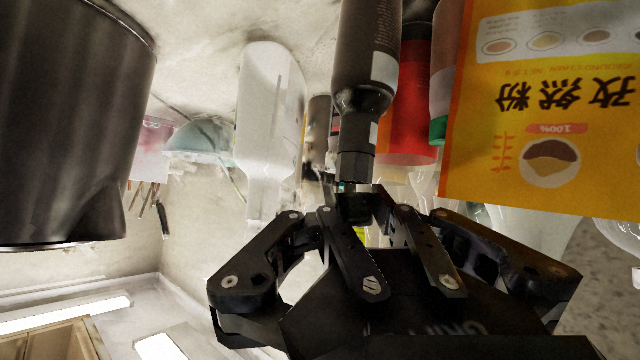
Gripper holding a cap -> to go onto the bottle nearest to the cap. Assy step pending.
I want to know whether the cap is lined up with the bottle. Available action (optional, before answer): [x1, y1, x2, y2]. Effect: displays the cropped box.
[300, 140, 400, 240]
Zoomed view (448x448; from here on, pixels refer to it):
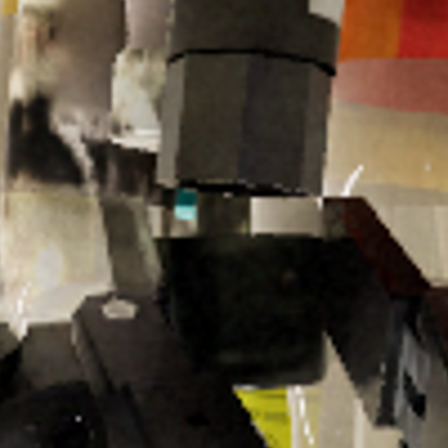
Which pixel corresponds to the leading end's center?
(224, 239)
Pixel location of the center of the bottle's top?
(237, 189)
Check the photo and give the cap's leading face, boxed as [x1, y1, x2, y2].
[127, 233, 321, 244]
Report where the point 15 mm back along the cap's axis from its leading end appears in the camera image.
(227, 327)
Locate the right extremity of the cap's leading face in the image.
(324, 236)
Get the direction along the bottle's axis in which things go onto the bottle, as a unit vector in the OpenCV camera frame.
[0.10, -0.99, 0.08]
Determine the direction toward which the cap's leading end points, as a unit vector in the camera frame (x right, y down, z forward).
[-0.02, -0.99, 0.11]
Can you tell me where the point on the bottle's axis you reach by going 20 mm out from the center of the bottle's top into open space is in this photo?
(227, 306)
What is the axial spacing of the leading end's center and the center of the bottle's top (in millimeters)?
8.7
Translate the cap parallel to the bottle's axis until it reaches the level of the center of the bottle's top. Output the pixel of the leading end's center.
(228, 189)
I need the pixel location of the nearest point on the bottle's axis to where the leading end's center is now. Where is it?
(232, 239)
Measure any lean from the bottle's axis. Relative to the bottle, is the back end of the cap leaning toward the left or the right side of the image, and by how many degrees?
Toward the right side, 7 degrees
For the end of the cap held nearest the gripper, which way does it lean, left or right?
right
